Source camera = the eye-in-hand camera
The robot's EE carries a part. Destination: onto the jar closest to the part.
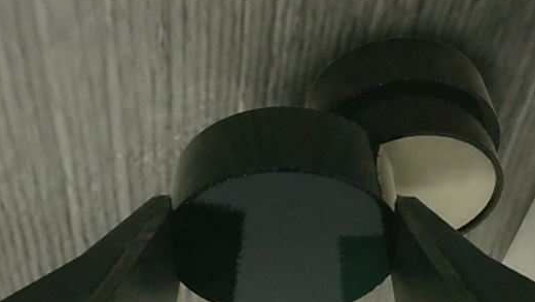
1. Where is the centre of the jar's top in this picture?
(414,195)
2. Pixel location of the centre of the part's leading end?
(283,186)
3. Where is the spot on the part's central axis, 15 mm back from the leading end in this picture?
(283,247)
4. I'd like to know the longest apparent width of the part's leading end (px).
219 px
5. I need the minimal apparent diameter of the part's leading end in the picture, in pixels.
147 px
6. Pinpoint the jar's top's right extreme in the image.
(505,184)
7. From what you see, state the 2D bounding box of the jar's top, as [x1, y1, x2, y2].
[324, 130, 504, 251]
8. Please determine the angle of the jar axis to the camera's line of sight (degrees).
51.2 degrees
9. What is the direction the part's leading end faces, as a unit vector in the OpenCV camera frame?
[-0.02, -0.59, 0.81]
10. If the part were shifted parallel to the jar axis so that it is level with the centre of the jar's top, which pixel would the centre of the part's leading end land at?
(282,169)
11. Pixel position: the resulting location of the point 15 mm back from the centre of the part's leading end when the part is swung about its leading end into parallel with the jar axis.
(285,248)
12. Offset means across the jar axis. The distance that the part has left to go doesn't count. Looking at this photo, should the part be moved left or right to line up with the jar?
It should be moved right.
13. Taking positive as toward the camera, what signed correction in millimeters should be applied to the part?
-13.8 mm
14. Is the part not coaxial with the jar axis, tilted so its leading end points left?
no
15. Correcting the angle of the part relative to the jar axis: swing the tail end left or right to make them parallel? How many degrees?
right, 1.6 degrees
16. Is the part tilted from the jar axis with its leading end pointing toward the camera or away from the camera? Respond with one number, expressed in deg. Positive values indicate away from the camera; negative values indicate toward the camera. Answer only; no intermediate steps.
0.3
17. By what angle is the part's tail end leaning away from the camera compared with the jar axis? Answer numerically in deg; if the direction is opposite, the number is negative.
-0.3
